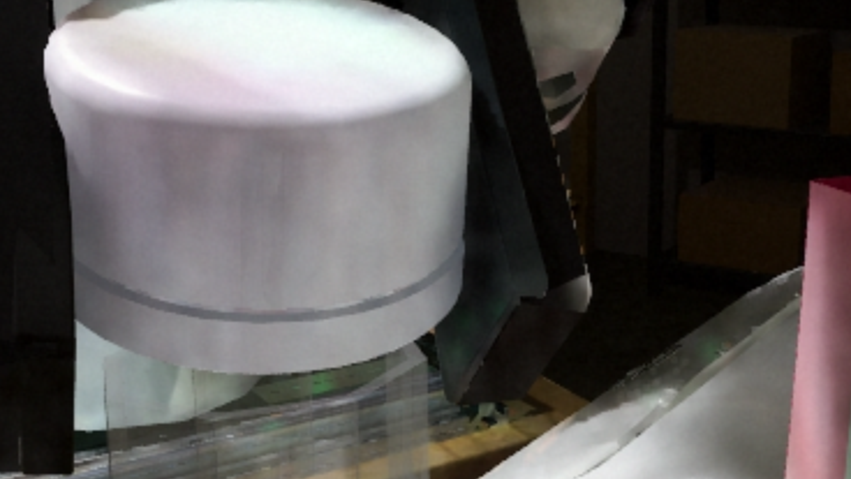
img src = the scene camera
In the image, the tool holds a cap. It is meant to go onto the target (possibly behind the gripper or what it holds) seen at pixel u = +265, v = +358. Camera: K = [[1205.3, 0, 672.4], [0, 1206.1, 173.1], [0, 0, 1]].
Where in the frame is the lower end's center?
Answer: (265, 266)
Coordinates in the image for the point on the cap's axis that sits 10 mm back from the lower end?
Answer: (267, 155)
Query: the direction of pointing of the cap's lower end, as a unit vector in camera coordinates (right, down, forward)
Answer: [-0.16, 0.90, 0.41]
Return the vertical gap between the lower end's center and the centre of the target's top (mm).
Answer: 8
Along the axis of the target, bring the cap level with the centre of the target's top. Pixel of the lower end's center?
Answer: (268, 363)
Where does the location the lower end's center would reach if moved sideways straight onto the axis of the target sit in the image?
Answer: (261, 261)
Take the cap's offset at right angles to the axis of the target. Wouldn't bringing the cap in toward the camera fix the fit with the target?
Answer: No
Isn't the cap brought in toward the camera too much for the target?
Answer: Yes
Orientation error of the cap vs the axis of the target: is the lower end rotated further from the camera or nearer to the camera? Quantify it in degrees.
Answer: 15° further
